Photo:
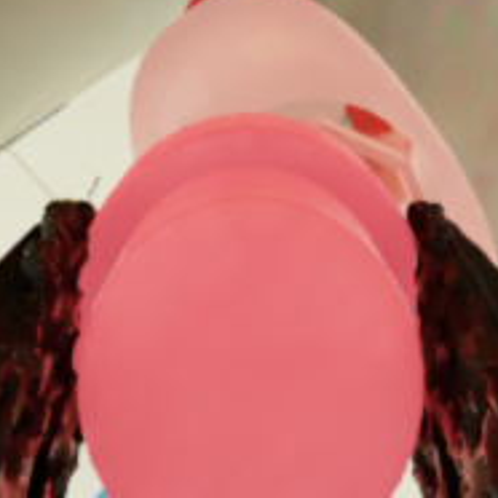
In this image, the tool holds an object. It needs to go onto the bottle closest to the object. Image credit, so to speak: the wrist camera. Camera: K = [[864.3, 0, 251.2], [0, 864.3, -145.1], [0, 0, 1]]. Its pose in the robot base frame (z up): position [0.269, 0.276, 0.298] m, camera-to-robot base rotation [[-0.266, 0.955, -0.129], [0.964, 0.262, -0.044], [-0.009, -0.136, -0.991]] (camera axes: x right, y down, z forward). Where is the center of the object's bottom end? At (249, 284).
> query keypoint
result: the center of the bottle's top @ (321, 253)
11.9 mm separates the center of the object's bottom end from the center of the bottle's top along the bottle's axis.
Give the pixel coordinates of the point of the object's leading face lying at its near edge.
(234, 112)

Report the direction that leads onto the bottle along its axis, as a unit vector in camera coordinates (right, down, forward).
[0.01, 0.14, 0.99]

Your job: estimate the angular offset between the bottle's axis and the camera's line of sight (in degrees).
17

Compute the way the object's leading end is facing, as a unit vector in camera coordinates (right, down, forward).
[-0.01, 0.20, 0.98]

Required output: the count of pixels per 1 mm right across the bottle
8.1

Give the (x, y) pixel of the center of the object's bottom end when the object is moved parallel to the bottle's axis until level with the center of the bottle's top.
(250, 250)

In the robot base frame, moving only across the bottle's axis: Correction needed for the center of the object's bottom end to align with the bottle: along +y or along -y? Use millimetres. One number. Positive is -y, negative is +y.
-9

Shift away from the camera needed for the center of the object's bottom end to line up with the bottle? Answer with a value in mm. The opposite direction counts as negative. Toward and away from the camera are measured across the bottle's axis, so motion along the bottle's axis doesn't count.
+1

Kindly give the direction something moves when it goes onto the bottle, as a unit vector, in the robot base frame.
[0.00, 0.00, -1.00]

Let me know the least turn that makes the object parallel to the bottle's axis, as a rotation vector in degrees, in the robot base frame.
[0, 4, 0]

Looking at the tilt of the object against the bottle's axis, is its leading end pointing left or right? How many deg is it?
1 degree left

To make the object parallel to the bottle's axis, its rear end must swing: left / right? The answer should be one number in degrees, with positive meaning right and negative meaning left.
-1

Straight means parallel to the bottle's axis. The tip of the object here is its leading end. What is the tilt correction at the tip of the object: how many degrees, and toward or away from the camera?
3° toward the camera

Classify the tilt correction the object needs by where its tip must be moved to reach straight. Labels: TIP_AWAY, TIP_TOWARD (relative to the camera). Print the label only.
TIP_TOWARD
